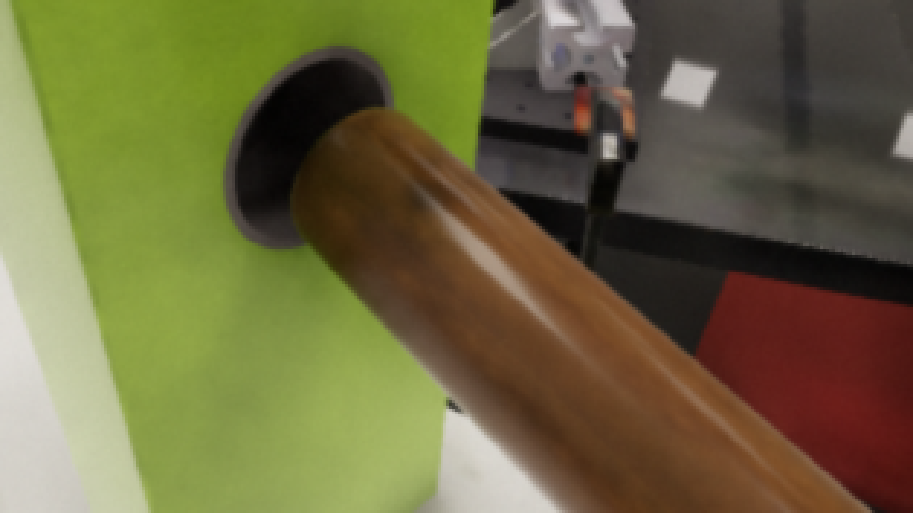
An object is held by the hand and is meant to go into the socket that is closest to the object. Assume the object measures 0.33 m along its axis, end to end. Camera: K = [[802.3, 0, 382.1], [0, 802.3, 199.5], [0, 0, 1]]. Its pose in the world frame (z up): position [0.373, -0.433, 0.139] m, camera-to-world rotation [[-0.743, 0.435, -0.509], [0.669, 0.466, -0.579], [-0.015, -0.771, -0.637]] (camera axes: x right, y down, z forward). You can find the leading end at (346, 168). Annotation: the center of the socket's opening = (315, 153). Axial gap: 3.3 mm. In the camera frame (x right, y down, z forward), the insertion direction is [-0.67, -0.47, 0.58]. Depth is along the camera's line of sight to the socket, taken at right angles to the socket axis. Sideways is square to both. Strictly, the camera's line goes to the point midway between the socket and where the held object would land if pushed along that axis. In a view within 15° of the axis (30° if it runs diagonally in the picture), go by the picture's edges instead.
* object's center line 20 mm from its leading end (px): (475, 294)
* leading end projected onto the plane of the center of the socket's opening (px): (326, 154)

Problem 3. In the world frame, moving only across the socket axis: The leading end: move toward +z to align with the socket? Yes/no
yes

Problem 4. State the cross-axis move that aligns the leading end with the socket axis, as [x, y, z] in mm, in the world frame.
[1.3, 0.0, 0.8]

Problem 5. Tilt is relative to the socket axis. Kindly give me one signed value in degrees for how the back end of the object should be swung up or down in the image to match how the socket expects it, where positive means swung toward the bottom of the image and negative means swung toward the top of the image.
-7.7°

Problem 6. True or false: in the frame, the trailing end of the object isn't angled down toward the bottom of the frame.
False

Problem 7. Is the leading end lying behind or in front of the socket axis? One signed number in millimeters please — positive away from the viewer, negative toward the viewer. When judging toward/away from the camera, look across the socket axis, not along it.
1.5

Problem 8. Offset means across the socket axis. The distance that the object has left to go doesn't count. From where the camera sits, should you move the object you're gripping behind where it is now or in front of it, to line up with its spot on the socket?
In front

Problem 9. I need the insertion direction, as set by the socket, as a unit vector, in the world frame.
[0.00, -1.00, 0.00]

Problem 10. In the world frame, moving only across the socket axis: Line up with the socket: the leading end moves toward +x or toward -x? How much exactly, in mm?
1.3 mm +x
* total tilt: 7.8°
